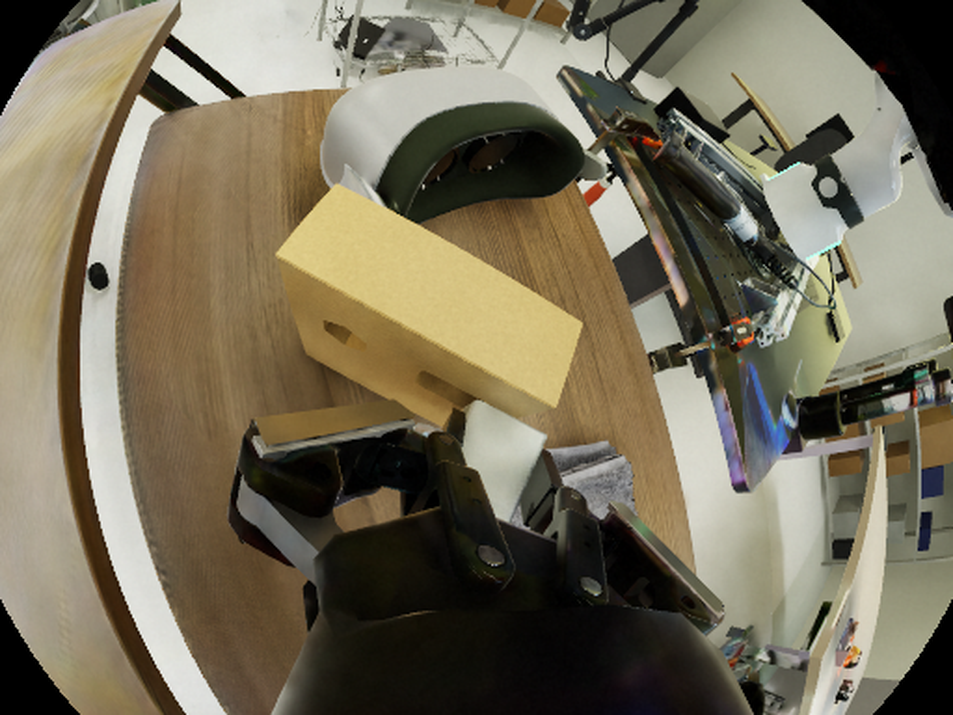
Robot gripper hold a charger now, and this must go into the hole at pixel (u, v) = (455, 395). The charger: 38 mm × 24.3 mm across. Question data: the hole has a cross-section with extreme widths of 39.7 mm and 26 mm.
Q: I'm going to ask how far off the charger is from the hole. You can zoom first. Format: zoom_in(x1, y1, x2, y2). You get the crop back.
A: zoom_in(340, 250, 680, 590)
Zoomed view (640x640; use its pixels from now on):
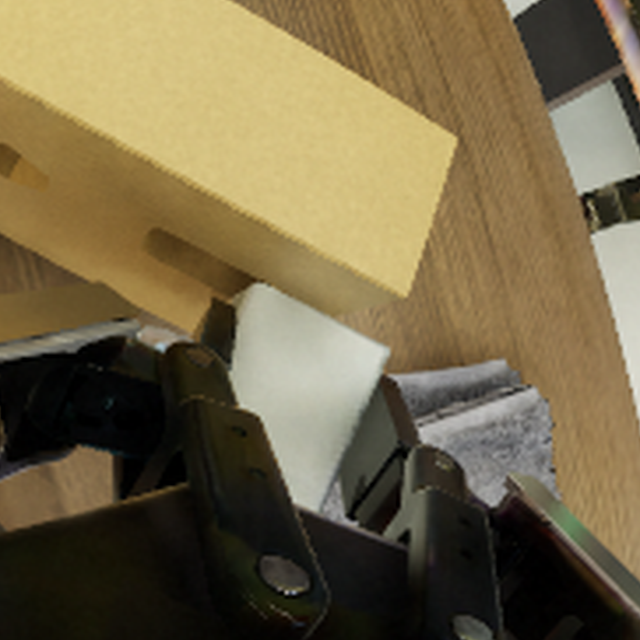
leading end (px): (311, 318)
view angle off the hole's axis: 74°
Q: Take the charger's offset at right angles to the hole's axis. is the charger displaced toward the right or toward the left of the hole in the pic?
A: toward the right
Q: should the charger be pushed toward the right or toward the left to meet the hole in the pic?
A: toward the left
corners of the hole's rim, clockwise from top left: (155, 224), (306, 303), (267, 316), (134, 248)
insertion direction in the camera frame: [0.38, -0.84, 0.39]
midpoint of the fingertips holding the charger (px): (285, 371)
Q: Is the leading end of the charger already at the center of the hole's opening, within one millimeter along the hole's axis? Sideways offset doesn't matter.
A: yes
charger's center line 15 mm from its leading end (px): (288, 373)
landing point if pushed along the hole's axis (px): (311, 317)
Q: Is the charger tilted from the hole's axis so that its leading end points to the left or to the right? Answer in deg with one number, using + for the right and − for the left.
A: 1
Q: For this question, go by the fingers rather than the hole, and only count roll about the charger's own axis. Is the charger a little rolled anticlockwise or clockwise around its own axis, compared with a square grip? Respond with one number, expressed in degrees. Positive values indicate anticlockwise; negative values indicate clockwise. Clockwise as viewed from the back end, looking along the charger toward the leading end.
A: -7
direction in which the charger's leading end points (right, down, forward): [0.39, -0.84, 0.37]
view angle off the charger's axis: 75°
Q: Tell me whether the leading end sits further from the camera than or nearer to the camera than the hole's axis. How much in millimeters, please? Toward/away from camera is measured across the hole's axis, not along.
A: Can't tell exactly from this view: somewhere between 8.0 mm nearer and 5.0 mm further. I'd look again from closer, or from another side.
